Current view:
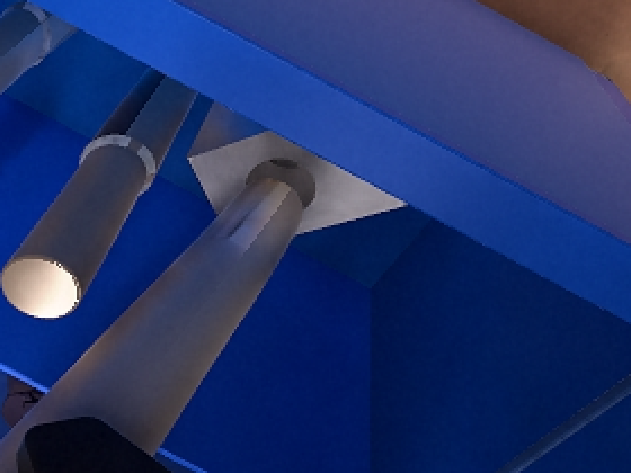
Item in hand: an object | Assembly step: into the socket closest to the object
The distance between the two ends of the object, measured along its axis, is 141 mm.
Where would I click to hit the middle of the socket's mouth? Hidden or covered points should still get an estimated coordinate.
(280, 187)
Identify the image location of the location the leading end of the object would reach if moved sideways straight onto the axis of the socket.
(275, 208)
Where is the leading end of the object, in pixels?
(271, 206)
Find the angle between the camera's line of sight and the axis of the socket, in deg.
30
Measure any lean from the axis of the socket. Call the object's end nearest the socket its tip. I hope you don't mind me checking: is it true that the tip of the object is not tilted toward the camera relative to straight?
Yes
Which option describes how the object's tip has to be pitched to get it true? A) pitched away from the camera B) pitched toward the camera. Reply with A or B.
B
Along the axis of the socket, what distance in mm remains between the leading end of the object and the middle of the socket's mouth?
11.5 mm
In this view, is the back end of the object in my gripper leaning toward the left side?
Yes
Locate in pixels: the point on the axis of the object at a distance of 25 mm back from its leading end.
(245, 240)
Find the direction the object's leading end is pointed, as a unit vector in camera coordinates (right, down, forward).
[0.40, -0.33, 0.86]
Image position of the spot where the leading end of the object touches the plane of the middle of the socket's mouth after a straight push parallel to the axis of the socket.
(276, 186)
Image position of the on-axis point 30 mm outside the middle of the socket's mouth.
(267, 245)
